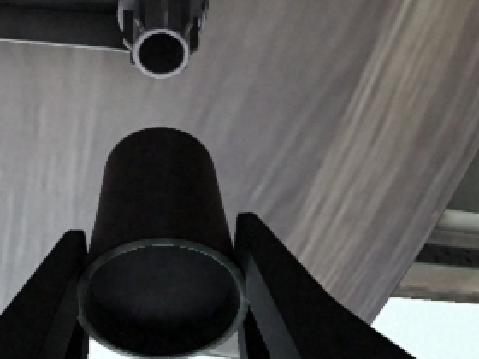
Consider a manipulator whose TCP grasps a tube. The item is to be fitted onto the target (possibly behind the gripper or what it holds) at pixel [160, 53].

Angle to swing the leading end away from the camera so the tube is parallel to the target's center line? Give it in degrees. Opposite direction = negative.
-6

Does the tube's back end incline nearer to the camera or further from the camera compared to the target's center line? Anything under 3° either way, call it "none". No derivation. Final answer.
nearer

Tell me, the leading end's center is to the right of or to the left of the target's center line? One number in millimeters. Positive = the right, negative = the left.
-1

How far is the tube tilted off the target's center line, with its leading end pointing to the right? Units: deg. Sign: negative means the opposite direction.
0

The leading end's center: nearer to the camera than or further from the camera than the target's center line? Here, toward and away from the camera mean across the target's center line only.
further

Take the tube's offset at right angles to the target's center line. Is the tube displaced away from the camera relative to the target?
Yes
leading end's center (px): (159, 171)
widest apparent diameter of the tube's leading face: 109 px
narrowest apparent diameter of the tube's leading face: 91 px
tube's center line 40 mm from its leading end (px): (161, 306)
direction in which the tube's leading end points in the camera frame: [0.02, -0.38, 0.92]
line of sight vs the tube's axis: 33°
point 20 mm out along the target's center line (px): (161, 96)
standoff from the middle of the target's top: 36 mm
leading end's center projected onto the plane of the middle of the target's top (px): (158, 82)
